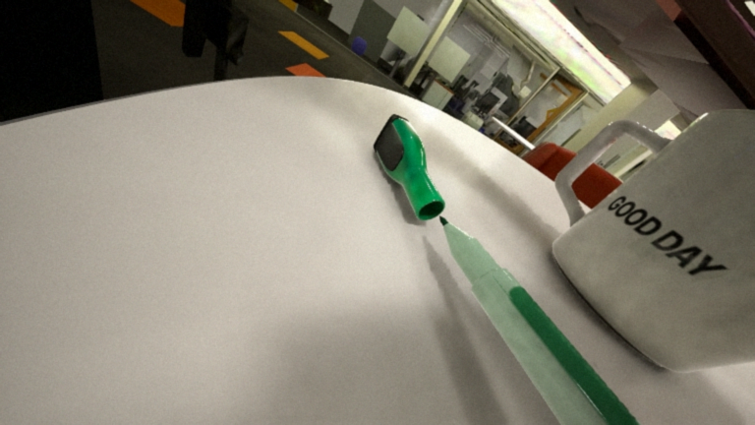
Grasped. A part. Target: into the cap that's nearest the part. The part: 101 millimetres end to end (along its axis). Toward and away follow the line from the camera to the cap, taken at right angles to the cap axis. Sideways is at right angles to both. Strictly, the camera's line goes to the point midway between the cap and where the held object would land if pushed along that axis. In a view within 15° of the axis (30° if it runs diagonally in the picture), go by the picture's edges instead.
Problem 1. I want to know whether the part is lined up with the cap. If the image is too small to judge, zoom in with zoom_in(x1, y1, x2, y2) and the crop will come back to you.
zoom_in(380, 160, 530, 310)
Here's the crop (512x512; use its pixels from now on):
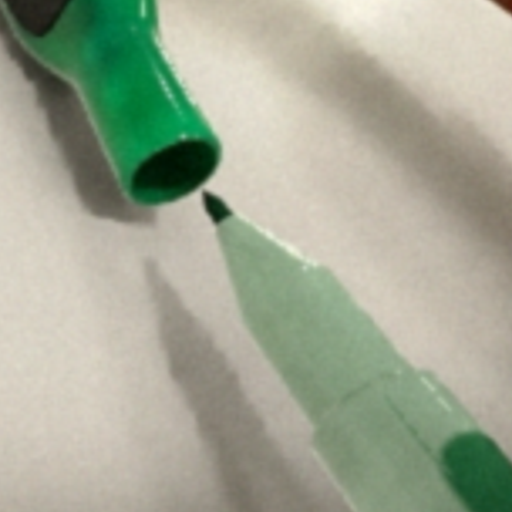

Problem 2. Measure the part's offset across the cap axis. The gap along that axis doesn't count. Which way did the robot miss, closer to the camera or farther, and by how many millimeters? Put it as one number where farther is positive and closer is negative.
-1.1 mm

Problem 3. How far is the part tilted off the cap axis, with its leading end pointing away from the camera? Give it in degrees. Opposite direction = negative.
5.0

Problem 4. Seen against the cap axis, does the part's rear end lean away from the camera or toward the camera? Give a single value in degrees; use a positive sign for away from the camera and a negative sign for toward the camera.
-5.0

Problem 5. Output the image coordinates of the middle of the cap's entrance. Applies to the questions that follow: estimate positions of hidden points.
(173, 172)

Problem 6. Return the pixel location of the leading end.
(201, 189)

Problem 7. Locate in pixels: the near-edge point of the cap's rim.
(160, 149)

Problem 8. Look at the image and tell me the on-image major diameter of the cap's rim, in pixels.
93 px

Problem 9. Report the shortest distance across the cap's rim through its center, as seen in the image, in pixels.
50 px

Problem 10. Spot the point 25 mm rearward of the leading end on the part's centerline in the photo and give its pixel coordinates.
(373, 413)

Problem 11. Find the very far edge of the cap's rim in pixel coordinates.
(185, 193)

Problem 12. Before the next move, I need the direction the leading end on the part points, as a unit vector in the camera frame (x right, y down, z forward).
[-0.32, -0.64, 0.70]

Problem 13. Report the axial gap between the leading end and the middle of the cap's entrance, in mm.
3.8 mm

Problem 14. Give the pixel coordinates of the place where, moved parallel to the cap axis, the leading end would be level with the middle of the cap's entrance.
(185, 159)
